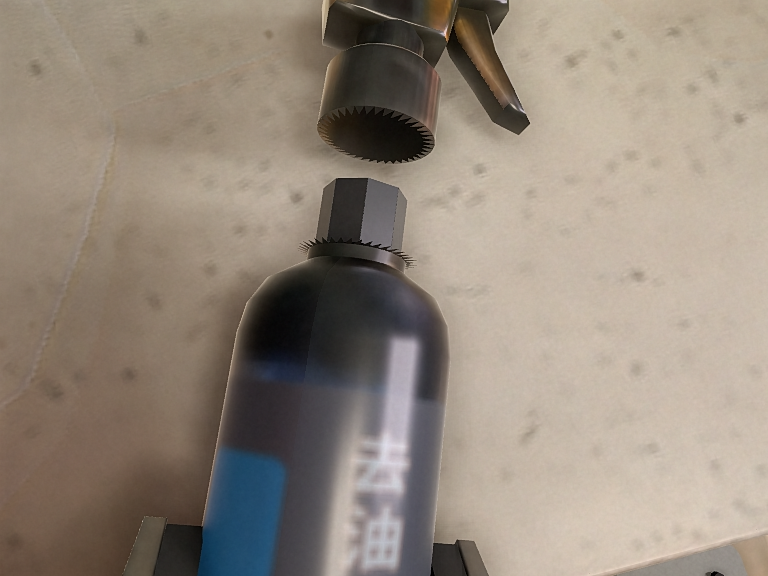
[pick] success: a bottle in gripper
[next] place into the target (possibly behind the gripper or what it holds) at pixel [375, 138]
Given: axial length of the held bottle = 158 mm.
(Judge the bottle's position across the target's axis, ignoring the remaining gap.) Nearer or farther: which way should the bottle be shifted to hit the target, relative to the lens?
Nearer
